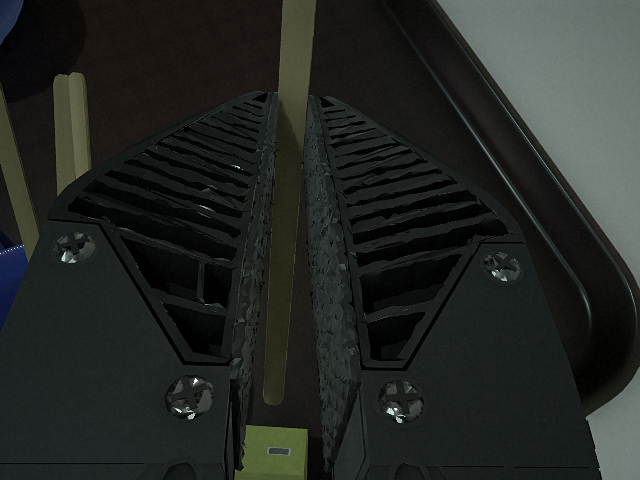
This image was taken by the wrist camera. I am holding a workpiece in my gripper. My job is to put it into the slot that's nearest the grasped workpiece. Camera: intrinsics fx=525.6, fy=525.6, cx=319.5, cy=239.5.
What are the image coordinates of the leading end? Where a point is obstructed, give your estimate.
(272, 403)
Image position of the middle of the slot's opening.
(278, 451)
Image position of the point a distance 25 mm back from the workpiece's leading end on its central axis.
(276, 344)
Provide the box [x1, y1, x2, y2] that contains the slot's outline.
[268, 447, 289, 454]
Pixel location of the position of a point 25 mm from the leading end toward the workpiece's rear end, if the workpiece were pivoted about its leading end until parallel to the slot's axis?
(269, 350)
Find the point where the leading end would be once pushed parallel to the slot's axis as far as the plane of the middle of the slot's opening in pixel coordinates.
(275, 455)
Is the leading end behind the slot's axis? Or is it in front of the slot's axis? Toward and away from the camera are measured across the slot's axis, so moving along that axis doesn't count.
In front
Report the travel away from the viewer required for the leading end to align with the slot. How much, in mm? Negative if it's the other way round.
1
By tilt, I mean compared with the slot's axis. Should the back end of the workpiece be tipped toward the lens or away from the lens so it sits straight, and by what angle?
Toward the lens, 4.6°
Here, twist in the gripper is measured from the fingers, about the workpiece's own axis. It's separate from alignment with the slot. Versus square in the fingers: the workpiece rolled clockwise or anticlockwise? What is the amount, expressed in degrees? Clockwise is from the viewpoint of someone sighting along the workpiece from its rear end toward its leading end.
4.6 degrees clockwise
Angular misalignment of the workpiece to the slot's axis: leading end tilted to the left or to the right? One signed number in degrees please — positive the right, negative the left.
-4.6
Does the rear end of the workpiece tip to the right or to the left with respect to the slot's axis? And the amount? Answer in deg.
4.6 degrees right
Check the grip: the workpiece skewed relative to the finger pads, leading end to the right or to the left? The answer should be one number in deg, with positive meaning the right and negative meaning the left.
0.0
